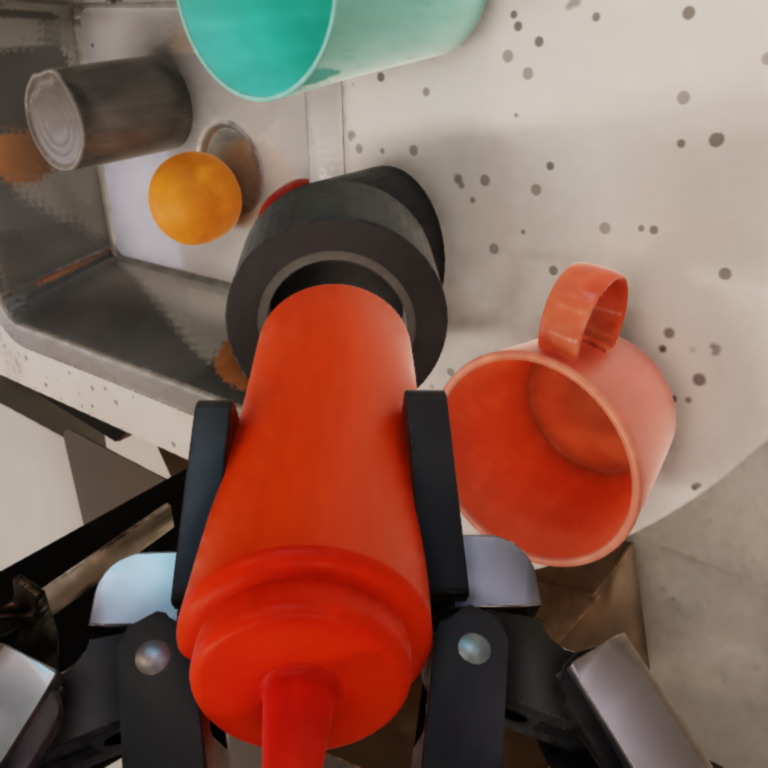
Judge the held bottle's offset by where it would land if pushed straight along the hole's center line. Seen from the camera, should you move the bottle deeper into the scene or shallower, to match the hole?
Deeper

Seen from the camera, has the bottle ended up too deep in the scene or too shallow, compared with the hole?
Too shallow

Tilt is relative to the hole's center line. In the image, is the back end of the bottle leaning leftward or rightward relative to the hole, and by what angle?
Rightward, 1.7°

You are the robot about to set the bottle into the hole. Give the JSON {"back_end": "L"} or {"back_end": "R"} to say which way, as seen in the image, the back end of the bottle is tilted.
{"back_end": "R"}

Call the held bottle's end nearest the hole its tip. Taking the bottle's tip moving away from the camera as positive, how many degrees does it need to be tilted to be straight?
3.7°

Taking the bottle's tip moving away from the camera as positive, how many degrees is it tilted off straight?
-3.7°
